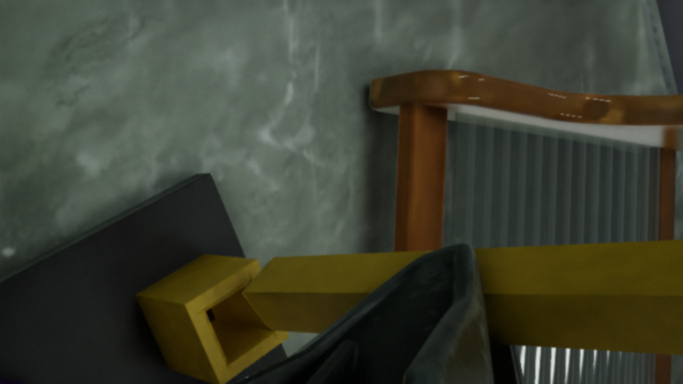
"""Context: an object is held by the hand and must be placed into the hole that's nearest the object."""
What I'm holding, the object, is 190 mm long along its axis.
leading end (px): (266, 293)
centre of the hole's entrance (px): (239, 321)
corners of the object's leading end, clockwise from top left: (267, 259), (292, 294), (265, 328), (238, 292)
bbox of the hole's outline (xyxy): [204, 280, 273, 363]
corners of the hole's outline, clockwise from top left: (204, 310), (251, 280), (273, 331), (227, 363)
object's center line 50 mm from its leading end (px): (404, 294)
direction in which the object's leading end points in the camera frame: [-0.69, 0.08, 0.72]
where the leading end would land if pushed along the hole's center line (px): (242, 289)
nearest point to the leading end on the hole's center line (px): (264, 326)
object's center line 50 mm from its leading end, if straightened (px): (393, 312)
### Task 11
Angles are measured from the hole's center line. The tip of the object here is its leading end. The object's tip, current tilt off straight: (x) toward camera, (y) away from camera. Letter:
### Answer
x
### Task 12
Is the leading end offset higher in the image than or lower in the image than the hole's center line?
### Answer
higher
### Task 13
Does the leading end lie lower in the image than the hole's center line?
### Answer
no
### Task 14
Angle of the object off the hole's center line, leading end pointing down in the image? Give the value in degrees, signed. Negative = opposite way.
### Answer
+5
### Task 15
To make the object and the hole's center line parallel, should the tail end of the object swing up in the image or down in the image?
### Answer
down
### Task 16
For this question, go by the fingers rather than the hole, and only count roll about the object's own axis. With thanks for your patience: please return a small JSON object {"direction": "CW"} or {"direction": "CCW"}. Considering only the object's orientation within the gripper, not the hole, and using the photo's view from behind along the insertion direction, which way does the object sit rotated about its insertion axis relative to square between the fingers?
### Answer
{"direction": "CCW"}
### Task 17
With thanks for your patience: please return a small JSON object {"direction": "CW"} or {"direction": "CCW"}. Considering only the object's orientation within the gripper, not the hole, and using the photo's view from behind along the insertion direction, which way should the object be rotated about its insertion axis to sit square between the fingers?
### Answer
{"direction": "CW"}
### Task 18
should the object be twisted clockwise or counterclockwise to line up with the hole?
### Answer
clockwise
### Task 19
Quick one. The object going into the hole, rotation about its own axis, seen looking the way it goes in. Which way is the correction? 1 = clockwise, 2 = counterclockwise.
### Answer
1
